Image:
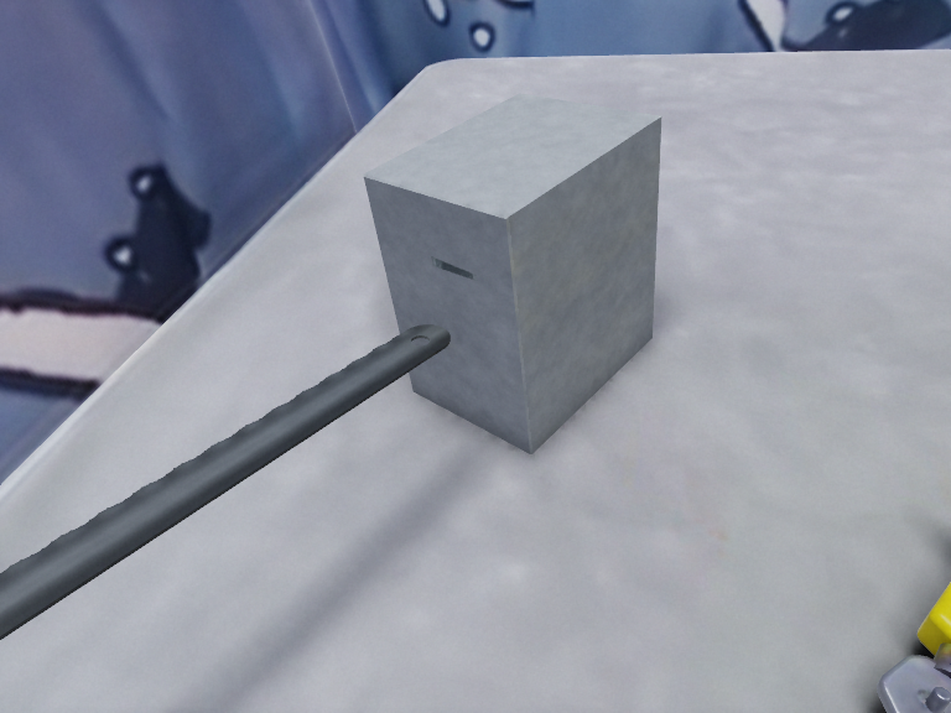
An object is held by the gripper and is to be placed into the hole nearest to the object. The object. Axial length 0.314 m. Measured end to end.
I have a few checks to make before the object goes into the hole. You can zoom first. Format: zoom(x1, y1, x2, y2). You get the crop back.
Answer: zoom(340, 150, 650, 460)
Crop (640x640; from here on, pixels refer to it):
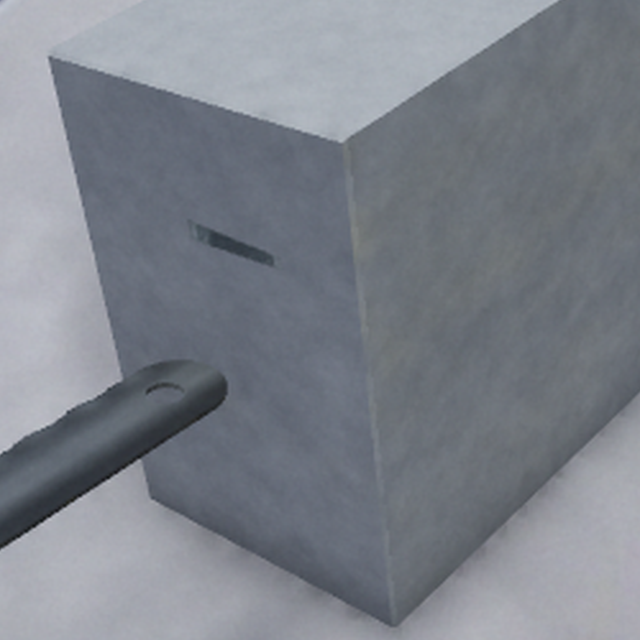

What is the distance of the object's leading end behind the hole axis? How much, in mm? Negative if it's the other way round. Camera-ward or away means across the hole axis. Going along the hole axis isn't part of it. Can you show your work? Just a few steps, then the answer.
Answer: Leading end at (209, 368), hole at (234, 248)
Gap along the axis ≈ 13.8 mm
Pushed straight in, it lands at (297, 304)
Its miss has a component of 19.2 px toward the viewer
Scale that way ≈ 5.35 px/mm
Offset = 19.2 / 5.35 = 3.6 mm
Answer: -3.6

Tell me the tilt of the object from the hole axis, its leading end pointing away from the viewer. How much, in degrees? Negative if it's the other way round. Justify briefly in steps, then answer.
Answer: If it were straight, the object would be seen about 58° from end-on
It's seen about 51° from end-on
Its back end leans 58 - 51 = 7° toward the viewer, so its leading end points away from the viewer
Answer: 7

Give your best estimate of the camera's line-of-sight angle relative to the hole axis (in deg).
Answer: 55°

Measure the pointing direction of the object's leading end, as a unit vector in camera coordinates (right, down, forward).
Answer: [0.63, -0.44, 0.65]
